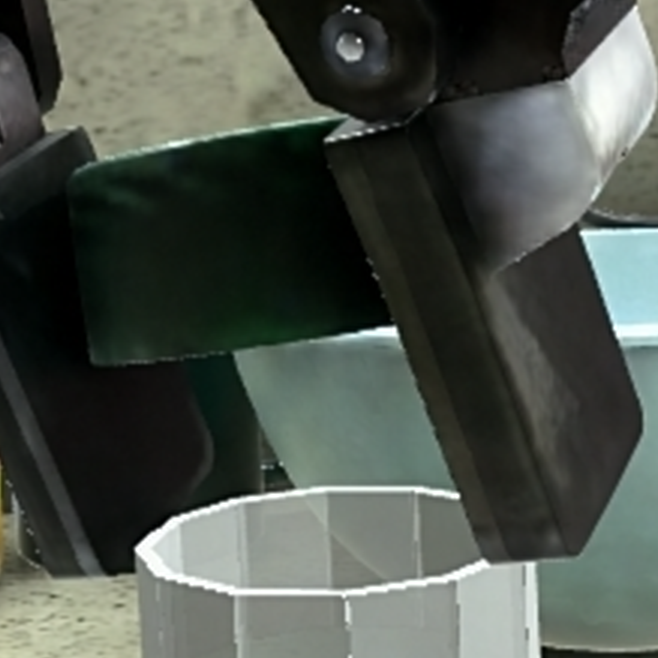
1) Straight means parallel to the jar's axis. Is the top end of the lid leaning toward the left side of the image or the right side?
Left side
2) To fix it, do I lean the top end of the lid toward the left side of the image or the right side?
Right side
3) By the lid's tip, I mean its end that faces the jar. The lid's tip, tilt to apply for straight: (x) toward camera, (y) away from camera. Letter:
y
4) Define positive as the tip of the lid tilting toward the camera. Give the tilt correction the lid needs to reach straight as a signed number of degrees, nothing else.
-6.1
